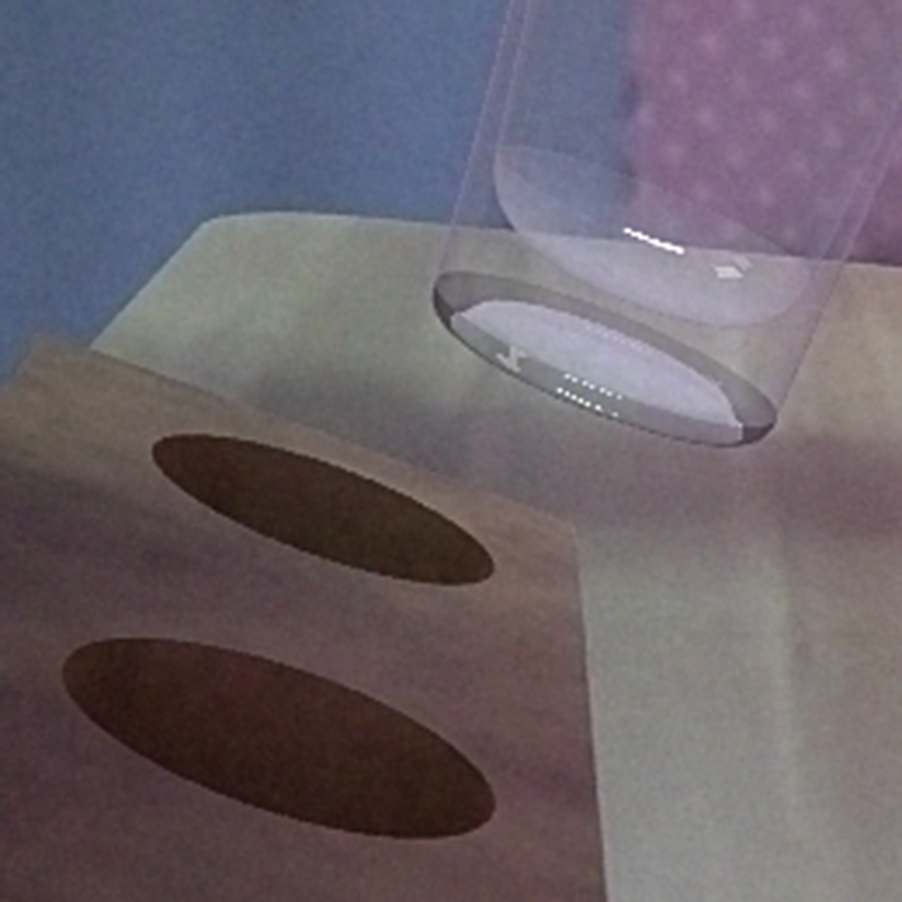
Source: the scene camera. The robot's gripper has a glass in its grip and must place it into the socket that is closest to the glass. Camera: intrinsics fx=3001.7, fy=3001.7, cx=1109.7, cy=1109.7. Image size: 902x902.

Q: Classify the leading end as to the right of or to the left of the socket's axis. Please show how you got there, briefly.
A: Leading end at [598, 377], socket at [284, 735]
Gap along the axis ≈ 26.7 mm
Pushed straight in, it lands at [472, 732]
Its miss has a component of 177.0 px to the right
Scale that way ≈ 15.29 px/mm
Offset = 177.0 / 15.29 = 11.6 mm
Answer: Right
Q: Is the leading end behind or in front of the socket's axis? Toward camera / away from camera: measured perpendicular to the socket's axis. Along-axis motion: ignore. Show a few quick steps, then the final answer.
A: Leading end at [598, 377], socket at [284, 735]
Gap along the axis ≈ 26.7 mm
Pushed straight in, it lands at [472, 732]
Its miss has a component of 65.2 px away from the viewer
Scale that way ≈ 4.76 px/mm
Offset = 65.2 / 4.76 = 13.7 mm
Answer: Behind
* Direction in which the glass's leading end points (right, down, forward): [-0.39, 0.84, 0.37]
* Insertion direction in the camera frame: [-0.39, 0.85, 0.35]
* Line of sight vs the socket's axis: 71°
